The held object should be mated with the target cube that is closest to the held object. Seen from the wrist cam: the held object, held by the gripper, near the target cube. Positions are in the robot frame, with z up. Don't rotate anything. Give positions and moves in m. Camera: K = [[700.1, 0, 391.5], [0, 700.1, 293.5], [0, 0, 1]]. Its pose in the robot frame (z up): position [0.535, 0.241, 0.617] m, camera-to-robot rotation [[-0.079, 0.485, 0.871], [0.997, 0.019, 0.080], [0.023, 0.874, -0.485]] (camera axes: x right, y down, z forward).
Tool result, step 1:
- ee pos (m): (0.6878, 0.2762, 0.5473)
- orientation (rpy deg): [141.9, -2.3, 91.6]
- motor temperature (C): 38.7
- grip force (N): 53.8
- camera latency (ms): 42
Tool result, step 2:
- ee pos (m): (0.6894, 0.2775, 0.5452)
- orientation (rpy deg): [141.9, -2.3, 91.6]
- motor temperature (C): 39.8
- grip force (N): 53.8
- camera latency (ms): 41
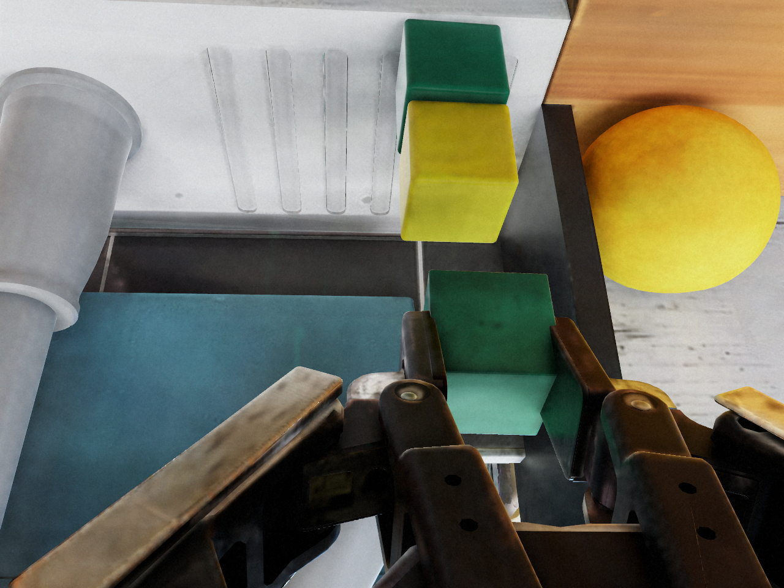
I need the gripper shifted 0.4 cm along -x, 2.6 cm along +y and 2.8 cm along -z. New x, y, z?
(0.6854, 0.3035, 0.5172)

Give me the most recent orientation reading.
[141.9, -2.3, 91.6]

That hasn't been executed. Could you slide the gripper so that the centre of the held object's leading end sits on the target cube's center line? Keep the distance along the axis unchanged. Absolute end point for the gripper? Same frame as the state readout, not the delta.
(0.6902, 0.2736, 0.5452)
